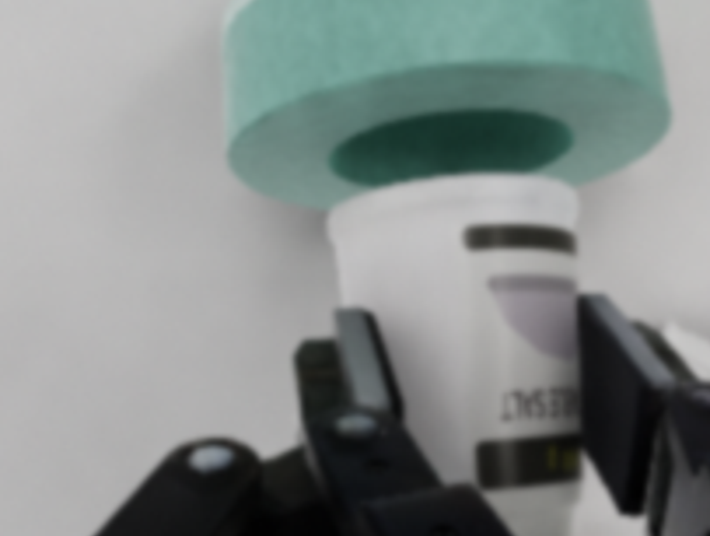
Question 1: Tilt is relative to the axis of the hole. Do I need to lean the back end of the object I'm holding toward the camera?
Yes.
